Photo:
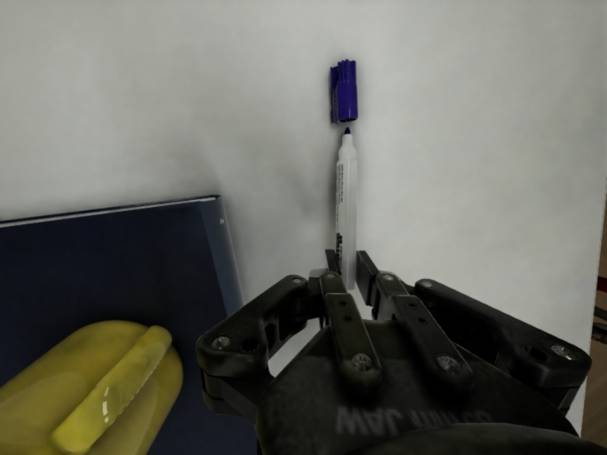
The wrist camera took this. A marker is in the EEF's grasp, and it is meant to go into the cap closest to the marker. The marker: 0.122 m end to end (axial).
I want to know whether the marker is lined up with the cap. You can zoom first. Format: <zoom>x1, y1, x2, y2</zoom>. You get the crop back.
<zoom>280, 80, 380, 180</zoom>
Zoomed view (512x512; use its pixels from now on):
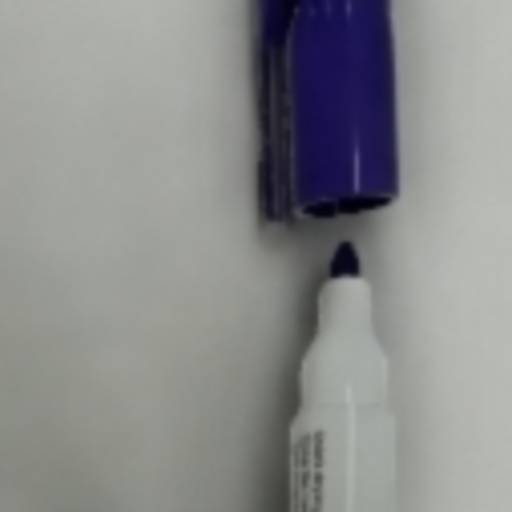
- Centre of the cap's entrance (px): [346, 206]
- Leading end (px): [345, 242]
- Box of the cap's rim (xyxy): [301, 194, 391, 216]
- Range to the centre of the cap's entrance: 19.2 cm
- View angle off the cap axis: 80 degrees
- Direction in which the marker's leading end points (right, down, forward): [0.04, -0.99, 0.12]
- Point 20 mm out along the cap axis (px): [351, 346]
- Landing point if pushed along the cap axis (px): [344, 206]
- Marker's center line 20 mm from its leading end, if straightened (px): [350, 380]
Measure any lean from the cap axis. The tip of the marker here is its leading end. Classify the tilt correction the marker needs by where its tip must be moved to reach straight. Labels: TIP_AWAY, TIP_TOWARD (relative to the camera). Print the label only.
TIP_TOWARD
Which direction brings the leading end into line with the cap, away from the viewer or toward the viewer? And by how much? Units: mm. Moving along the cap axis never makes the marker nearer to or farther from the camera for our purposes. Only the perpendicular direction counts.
Hard to tell from this view: probably between 3 mm toward and 10 mm away. A closer look or another angle would help.
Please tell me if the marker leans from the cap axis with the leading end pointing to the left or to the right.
Right
